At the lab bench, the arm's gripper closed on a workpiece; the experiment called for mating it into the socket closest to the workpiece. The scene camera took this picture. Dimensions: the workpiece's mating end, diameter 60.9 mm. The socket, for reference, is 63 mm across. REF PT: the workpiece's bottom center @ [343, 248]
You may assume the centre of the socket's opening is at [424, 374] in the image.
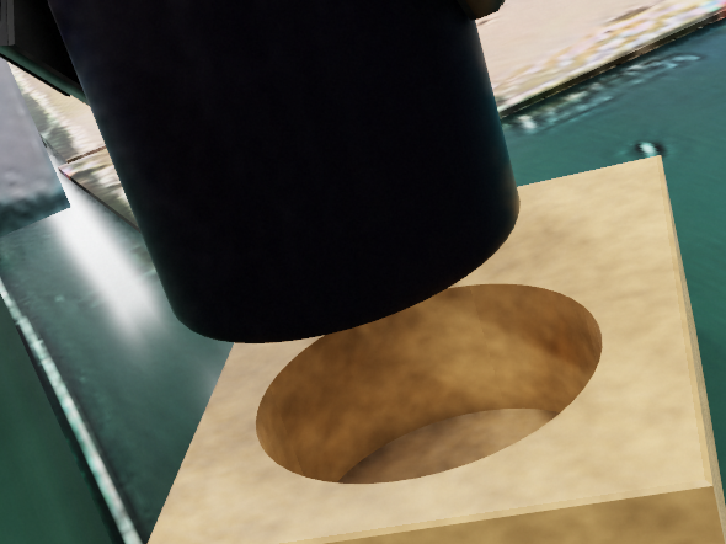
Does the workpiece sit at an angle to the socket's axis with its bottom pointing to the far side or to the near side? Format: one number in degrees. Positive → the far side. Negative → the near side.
-0.2

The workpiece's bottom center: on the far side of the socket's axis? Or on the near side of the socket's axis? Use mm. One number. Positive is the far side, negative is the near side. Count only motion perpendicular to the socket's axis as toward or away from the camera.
0.8

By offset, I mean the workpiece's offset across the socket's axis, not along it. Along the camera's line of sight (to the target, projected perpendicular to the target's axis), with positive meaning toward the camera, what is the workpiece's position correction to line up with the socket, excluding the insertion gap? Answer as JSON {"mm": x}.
{"mm": 0.8}
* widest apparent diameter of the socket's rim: 359 px
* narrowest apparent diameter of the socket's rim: 176 px
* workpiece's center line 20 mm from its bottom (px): [307, 139]
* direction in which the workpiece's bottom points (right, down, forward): [0.29, 0.84, 0.45]
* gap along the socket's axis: 27.3 mm
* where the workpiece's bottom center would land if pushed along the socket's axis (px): [388, 383]
